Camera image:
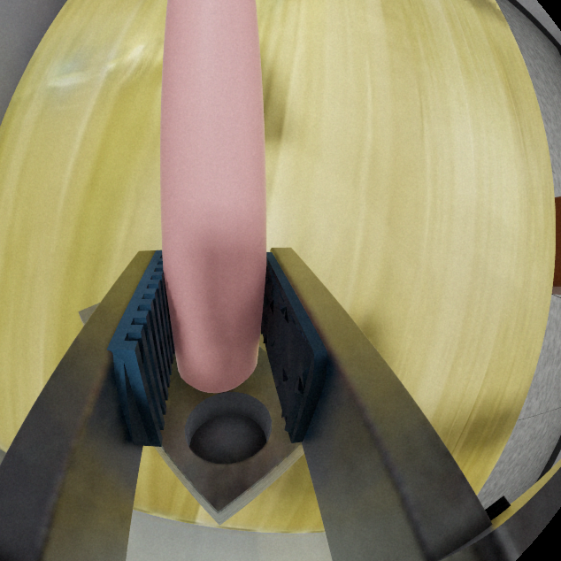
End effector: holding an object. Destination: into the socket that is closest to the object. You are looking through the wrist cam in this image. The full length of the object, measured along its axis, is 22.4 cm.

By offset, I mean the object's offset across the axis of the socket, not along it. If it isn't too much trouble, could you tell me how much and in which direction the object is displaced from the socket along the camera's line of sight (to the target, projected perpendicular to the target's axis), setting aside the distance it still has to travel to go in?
15 mm away from the camera
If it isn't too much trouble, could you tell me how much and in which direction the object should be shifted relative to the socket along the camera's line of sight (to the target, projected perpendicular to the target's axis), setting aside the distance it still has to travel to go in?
15 mm toward the camera
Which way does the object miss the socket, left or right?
left
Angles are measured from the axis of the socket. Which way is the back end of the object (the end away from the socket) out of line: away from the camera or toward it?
Away from the camera
